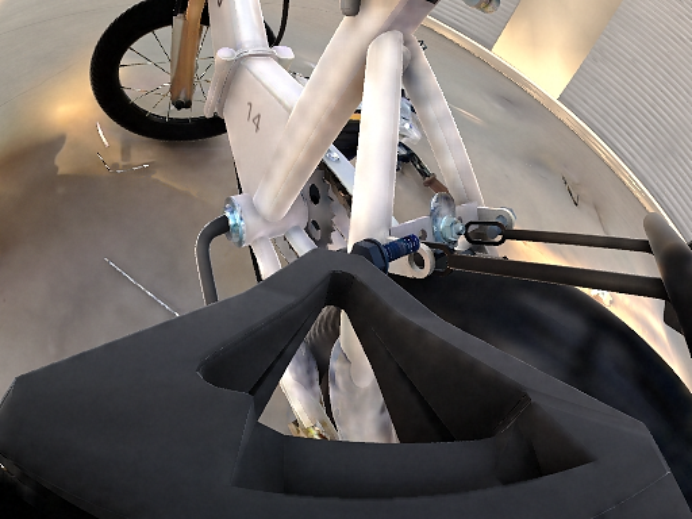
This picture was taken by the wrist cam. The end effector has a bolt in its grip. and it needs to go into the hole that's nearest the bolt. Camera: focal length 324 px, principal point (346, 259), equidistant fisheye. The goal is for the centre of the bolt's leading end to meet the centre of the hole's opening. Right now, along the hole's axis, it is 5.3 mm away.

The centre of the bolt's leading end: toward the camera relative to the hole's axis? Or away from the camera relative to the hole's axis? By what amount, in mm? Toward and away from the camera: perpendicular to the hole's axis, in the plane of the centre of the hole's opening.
toward, 7 mm
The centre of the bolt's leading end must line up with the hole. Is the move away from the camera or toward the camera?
away
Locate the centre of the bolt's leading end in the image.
(412, 243)
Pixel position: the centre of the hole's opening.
(416, 261)
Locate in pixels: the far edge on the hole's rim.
(409, 264)
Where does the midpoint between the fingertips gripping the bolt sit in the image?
(336, 258)
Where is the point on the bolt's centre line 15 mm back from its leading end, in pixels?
(379, 256)
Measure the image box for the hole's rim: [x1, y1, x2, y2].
[408, 251, 424, 271]
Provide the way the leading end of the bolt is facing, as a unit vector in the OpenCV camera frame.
[0.77, -0.28, 0.57]
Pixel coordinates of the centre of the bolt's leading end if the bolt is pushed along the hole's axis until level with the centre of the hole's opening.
(423, 239)
